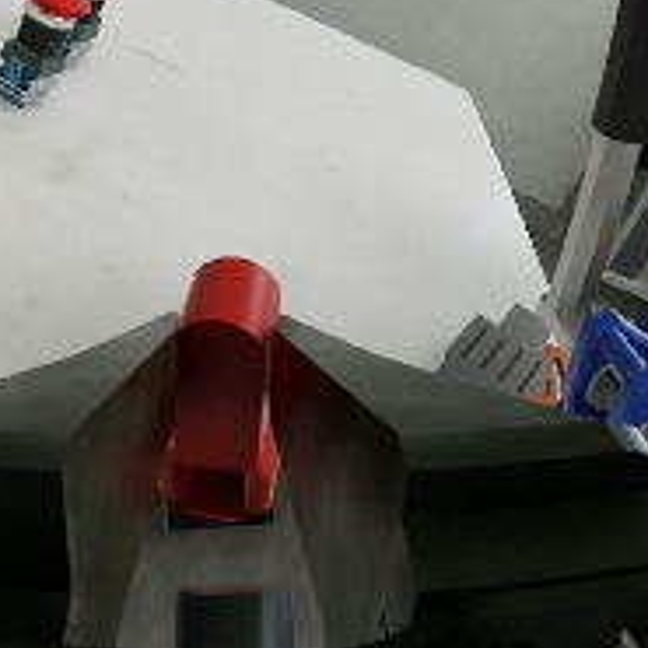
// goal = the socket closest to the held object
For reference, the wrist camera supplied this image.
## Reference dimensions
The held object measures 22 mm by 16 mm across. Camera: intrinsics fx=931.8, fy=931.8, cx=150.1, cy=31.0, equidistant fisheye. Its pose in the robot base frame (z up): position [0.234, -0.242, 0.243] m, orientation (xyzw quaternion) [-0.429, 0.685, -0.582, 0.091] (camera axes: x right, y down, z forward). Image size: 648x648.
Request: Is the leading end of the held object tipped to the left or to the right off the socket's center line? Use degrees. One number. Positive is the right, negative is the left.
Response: -2
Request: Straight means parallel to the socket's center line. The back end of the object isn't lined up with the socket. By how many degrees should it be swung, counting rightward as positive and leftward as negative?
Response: -2°
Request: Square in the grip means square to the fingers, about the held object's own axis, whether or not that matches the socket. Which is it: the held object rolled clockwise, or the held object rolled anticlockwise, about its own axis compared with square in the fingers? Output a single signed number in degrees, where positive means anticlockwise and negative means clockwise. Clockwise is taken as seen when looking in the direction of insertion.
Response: -11
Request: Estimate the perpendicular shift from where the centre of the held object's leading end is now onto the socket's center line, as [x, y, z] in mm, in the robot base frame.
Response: [1.5, -1.0, 1.0]
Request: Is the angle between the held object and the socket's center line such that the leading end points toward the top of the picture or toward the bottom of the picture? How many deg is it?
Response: 23° down
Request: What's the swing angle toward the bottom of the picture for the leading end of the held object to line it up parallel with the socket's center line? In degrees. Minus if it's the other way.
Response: -23
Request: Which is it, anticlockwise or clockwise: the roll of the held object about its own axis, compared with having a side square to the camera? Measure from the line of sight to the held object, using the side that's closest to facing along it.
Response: clockwise
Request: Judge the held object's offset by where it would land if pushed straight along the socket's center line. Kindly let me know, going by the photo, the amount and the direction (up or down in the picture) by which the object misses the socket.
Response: Down, 2.0 mm
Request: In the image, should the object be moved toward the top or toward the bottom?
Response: Top
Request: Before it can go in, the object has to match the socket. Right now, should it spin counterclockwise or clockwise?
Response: counterclockwise
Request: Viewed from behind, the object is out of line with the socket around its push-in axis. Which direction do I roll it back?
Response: Counterclockwise
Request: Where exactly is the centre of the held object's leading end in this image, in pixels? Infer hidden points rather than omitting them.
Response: [220, 490]
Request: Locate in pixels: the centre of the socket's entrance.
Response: [220, 484]
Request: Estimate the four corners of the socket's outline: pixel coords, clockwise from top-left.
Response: [158, 446], [275, 437], [284, 521], [163, 531]
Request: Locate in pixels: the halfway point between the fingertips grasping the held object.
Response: [222, 327]
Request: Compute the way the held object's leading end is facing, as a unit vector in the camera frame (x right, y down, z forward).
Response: [0.02, 0.89, 0.46]
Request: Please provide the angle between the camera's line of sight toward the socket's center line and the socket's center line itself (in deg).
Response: 12
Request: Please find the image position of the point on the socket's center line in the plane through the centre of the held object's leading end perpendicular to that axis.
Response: [220, 481]
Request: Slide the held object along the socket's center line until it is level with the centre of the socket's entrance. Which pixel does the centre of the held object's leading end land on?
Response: [220, 493]
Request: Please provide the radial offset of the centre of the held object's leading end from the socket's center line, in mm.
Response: 2.0
